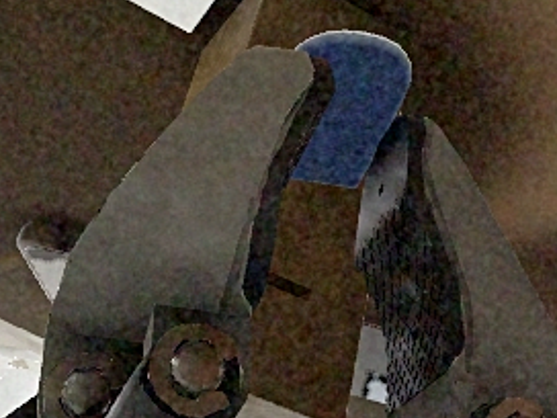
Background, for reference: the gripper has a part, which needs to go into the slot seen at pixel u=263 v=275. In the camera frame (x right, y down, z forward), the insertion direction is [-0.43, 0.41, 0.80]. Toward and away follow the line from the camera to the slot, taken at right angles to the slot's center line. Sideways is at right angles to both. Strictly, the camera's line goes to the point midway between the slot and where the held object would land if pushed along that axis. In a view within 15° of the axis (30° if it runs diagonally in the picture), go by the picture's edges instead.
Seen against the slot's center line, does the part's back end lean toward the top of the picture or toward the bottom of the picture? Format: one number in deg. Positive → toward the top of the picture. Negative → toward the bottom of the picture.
14
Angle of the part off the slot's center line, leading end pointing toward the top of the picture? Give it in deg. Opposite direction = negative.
-14
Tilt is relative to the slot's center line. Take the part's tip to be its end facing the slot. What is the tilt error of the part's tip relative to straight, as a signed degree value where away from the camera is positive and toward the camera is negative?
+7°
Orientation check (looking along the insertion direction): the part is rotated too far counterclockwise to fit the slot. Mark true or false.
True
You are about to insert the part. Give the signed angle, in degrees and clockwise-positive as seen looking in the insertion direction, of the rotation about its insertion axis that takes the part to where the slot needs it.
+9°
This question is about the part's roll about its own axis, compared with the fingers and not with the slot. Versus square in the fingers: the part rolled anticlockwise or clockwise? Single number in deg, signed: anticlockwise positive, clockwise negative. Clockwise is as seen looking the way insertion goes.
1
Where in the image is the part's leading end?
[300, 176]
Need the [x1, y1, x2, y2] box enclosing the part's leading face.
[242, 162, 356, 189]
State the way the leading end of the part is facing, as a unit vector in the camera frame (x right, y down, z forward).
[-0.19, 0.55, 0.81]
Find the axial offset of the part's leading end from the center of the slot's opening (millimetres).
25.9 mm
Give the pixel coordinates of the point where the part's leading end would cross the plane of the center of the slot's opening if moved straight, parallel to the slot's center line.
[235, 226]
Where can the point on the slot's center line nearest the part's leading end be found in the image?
[333, 232]
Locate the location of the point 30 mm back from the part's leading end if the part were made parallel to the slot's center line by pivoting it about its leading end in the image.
[402, 97]
